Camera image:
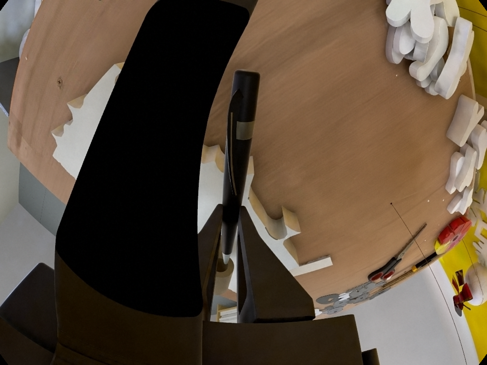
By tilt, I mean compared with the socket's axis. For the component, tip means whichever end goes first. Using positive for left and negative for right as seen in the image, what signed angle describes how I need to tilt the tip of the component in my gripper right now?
3.4°
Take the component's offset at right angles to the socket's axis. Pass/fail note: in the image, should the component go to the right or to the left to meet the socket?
To the left
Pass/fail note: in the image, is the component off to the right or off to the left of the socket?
Off to the right
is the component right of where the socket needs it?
yes
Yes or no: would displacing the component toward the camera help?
Yes
